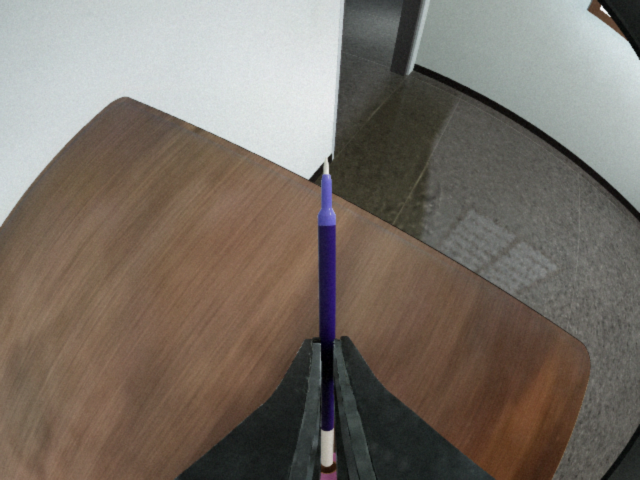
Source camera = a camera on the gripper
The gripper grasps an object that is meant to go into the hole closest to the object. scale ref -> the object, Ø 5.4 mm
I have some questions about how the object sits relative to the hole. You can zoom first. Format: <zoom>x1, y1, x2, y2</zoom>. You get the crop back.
<zoom>290, 380, 390, 480</zoom>
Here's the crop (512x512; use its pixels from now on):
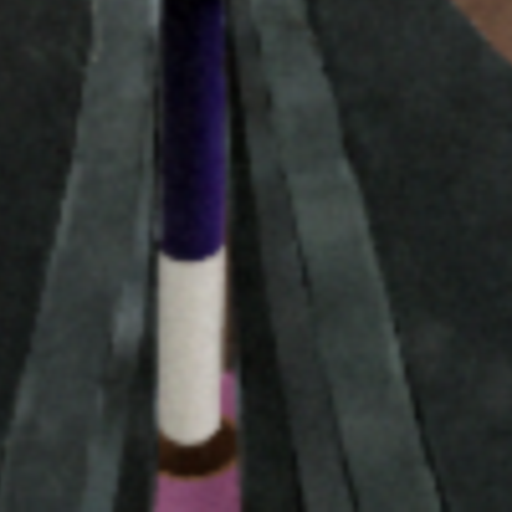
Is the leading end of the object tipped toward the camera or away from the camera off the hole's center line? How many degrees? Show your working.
Leading end at (189, 421)
30 mm back along its center line: (190, 206)
If it were straight, that would be at (189, 172)
The difference has a component of 31.3 px toward the camera
At about 7.1 px/mm, that's 31.3 / 7.1 = 4.4 mm
Its rear end leans asin(4.4 / 30) = 8° that way, so its leading end points away from the camera
=> 8° away
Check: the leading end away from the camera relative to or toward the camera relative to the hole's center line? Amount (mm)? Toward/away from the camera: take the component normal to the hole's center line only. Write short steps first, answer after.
Leading end at (189, 421), hole at (189, 443)
Gap along the axis ≈ 2.9 mm
Pushed straight in, it lands at (189, 441)
Its miss has a component of 1.7 px away from the camera
Scale that way ≈ 7.27 px/mm
Offset = 1.7 / 7.27 = 0.2 mm
=> 0.2 mm away
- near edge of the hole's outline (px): (189, 476)
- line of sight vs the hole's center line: 44°
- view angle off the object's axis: 36°
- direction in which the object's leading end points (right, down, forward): [0.01, 0.99, 0.17]
